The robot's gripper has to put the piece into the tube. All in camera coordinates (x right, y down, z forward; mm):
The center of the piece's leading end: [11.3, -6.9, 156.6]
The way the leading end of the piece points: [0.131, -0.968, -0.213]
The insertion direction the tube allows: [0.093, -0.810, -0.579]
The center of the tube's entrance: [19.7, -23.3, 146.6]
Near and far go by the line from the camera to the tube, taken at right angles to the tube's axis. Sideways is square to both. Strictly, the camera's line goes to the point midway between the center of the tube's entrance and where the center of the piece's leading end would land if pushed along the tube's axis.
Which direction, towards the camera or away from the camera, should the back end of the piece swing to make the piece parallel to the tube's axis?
Away
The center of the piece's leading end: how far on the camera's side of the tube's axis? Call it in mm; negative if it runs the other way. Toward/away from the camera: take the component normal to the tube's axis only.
3
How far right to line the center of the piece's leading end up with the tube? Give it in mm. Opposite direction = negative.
6
